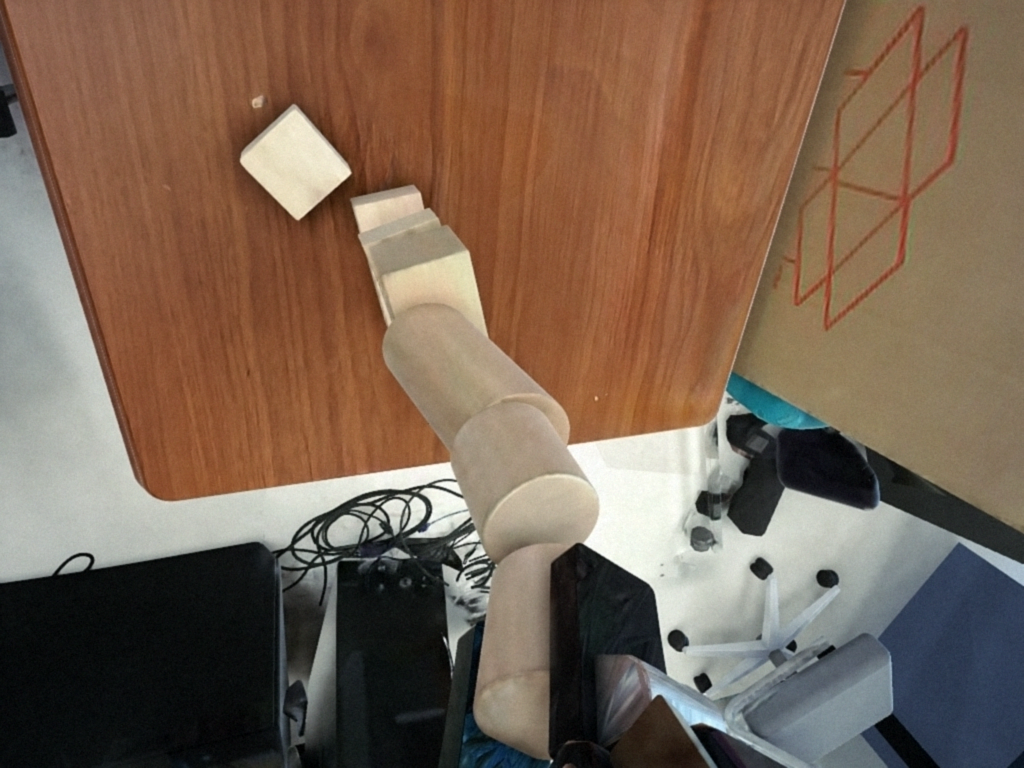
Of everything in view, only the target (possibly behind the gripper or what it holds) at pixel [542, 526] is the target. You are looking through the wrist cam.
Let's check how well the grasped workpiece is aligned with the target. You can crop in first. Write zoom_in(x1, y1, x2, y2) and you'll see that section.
zoom_in(430, 410, 710, 690)
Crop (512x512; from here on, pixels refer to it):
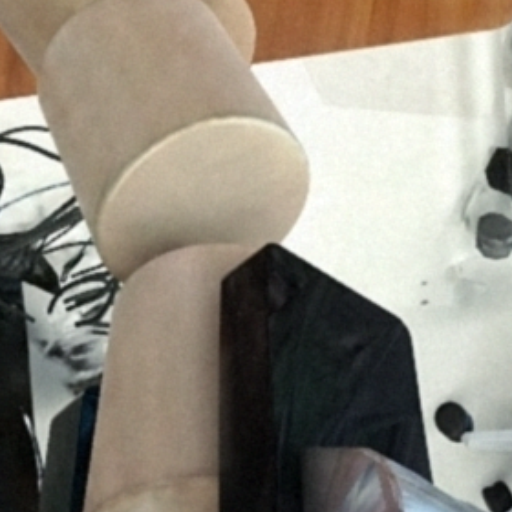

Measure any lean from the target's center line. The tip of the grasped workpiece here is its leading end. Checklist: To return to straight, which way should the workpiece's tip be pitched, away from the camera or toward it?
The tip should be pitched 9° toward the camera.

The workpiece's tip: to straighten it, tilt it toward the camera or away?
Toward, by 9°.

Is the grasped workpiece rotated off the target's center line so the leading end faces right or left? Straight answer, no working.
right

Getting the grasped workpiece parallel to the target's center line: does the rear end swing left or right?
right

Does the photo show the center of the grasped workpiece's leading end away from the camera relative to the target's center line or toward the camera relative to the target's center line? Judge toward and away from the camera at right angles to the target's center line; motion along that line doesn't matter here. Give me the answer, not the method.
away

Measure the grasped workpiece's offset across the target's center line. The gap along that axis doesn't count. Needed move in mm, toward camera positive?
10.5 mm
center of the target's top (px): (206, 213)
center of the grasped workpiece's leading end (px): (228, 323)
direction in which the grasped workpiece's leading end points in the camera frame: [0.09, -0.53, 0.84]
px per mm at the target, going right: 8.2
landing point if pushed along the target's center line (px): (205, 275)
